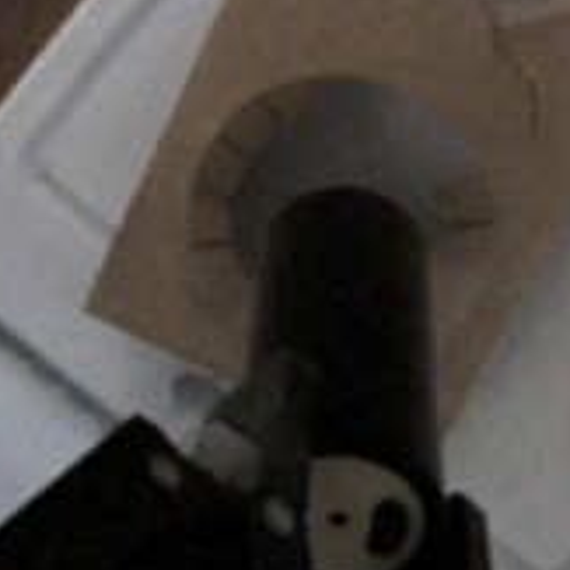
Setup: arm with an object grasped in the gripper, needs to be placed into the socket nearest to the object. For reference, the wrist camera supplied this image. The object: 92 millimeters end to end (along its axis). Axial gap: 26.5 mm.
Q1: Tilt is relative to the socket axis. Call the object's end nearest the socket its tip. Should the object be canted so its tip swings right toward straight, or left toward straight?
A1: Left

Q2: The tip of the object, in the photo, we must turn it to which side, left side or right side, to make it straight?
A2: left

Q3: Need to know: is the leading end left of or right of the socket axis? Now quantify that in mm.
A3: Left, 0.1 mm

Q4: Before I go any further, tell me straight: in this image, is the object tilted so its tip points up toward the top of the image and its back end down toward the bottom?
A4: Yes

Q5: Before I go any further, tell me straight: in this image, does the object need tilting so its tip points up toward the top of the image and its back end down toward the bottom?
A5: No

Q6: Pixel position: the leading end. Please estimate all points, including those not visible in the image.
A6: (344, 261)

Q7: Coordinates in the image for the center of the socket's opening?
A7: (343, 230)

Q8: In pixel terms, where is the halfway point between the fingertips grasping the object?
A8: (347, 459)

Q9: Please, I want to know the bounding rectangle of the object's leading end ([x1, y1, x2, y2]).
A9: [259, 183, 429, 333]

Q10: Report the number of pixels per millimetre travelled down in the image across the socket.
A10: 3.7

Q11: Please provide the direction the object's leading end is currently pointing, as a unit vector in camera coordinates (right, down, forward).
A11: [0.01, -0.52, 0.86]

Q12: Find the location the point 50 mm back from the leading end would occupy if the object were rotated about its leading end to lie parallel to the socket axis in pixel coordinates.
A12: (348, 330)

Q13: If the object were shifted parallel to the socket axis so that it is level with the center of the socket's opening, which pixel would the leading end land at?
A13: (343, 234)
